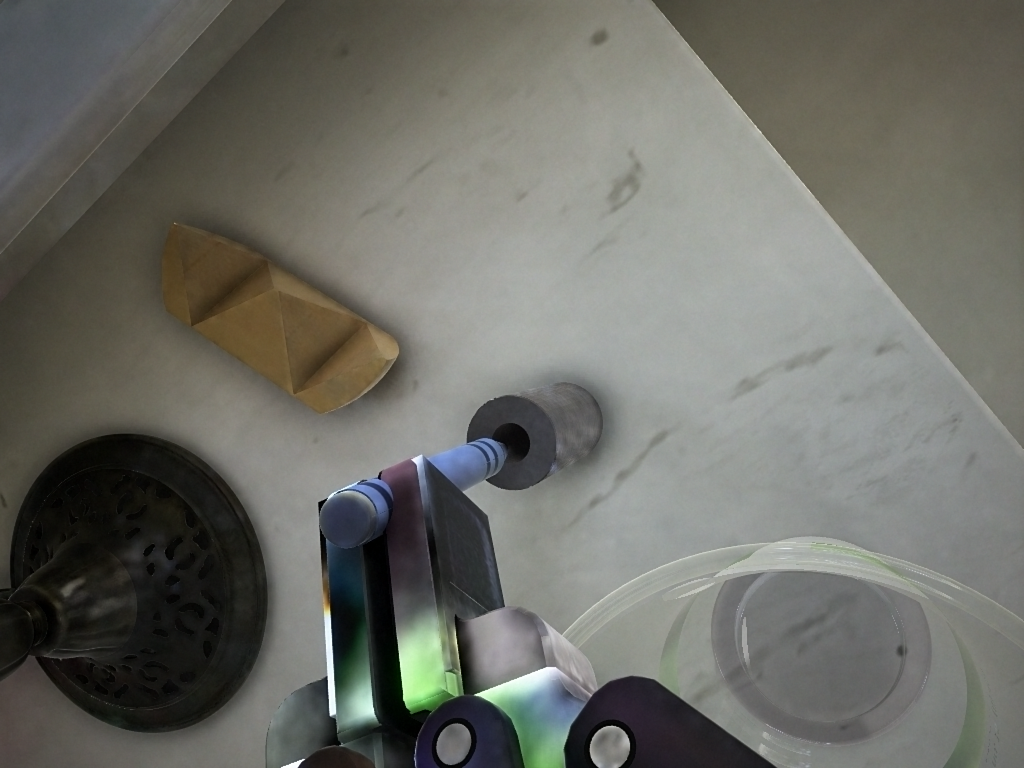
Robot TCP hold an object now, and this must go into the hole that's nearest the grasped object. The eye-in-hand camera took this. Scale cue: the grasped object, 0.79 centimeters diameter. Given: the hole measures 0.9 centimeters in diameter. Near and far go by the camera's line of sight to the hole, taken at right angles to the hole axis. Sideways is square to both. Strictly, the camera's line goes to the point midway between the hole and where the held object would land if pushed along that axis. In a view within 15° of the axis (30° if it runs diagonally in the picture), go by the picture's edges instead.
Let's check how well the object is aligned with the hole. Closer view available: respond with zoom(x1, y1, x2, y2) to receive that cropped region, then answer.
zoom(430, 390, 560, 520)
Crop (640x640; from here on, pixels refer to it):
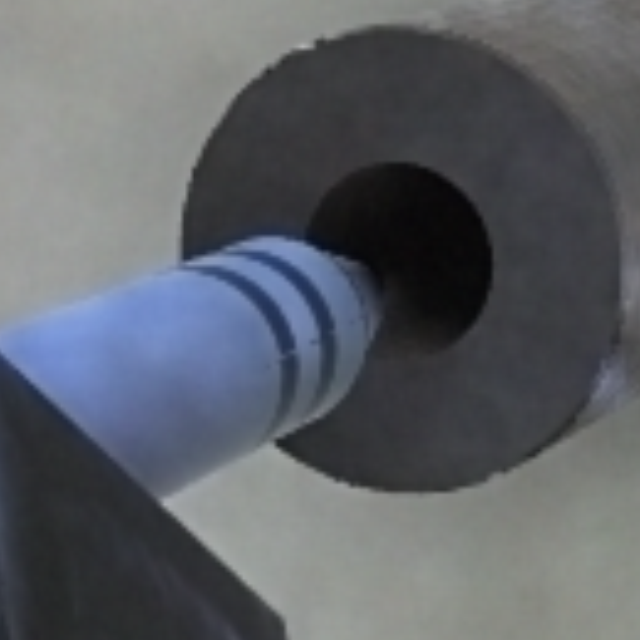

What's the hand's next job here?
Swing the object's tail end 4.1° farther from the camera, pivoting on its leading end. Shift the object 1 mm up in the image. Then guide it straight in.

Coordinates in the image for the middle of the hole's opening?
(397, 261)

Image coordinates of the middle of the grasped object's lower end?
(348, 299)

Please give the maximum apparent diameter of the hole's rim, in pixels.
200 px

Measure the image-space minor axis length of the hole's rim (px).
187 px

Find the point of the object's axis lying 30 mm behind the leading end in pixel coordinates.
(149, 388)

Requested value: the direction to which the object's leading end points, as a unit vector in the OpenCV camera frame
[0.24, -0.04, 0.97]

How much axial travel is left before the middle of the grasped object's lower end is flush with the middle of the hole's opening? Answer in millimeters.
7 mm

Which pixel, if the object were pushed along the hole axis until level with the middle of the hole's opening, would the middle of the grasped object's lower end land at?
(397, 279)

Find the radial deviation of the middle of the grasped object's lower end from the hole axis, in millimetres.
1 mm

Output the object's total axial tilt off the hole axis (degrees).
4.2°
